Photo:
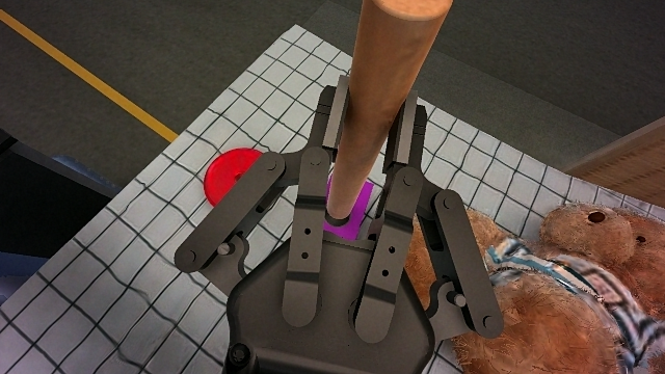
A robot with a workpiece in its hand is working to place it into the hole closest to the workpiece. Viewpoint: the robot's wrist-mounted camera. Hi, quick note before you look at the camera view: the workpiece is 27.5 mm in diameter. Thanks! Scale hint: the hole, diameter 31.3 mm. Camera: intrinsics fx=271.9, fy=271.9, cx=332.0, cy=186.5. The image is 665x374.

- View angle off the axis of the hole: 17 deg
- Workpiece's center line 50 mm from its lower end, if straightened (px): [343, 191]
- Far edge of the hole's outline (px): [340, 201]
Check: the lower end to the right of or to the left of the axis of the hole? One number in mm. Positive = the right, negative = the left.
0
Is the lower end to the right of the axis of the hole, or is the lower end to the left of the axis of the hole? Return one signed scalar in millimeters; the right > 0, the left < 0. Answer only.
0
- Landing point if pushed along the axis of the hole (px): [337, 213]
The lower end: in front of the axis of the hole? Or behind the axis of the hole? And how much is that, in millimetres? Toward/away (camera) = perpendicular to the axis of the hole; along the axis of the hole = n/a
0 mm
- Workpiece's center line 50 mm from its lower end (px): [343, 192]
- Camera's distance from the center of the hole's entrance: 32.7 cm
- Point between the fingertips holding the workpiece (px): [372, 104]
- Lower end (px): [338, 207]
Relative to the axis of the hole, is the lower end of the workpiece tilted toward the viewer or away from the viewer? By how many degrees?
0 deg
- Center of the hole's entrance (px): [337, 213]
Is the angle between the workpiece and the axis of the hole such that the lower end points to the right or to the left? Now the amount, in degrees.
Left, 1 deg
